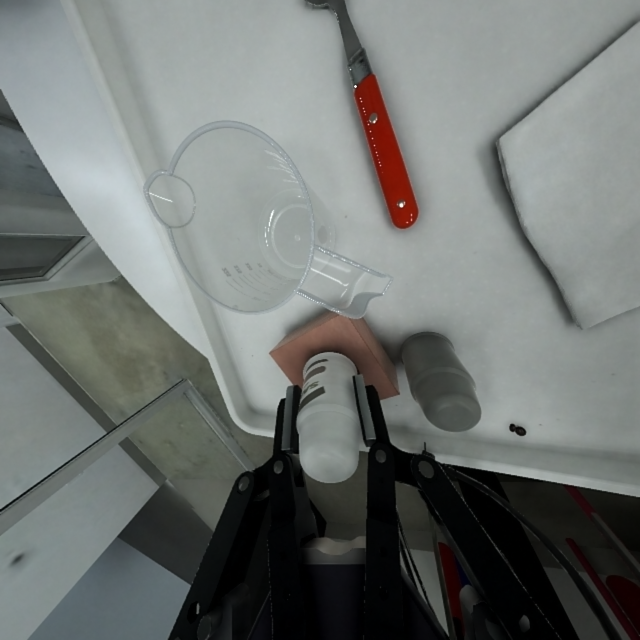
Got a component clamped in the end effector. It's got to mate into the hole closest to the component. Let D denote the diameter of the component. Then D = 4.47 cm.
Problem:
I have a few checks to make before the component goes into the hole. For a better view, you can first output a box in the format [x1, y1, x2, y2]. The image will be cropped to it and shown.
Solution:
[230, 280, 460, 510]
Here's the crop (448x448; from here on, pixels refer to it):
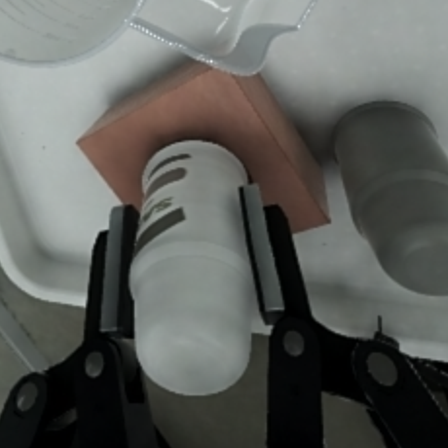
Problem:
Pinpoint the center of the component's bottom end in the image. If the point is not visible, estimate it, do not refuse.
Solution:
(194, 182)
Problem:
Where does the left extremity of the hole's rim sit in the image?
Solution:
(148, 166)
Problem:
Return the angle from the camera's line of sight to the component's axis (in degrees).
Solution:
39
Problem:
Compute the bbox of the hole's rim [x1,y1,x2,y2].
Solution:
[147, 139, 254, 228]
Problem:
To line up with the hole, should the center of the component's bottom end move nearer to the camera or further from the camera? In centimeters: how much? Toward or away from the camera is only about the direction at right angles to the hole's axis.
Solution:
0.67 cm further
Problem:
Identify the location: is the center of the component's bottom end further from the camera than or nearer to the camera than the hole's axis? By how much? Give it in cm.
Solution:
0.67 cm nearer
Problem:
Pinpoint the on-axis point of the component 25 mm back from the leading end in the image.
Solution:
(194, 227)
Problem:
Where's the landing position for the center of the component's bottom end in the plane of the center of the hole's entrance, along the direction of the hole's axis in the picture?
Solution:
(198, 173)
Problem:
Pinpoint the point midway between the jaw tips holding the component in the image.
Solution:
(187, 201)
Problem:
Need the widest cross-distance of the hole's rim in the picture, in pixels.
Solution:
110
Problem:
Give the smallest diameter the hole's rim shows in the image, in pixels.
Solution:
85
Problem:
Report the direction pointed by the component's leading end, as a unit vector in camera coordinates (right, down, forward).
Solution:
[0.06, -0.39, 0.92]
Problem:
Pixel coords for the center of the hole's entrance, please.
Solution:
(199, 186)
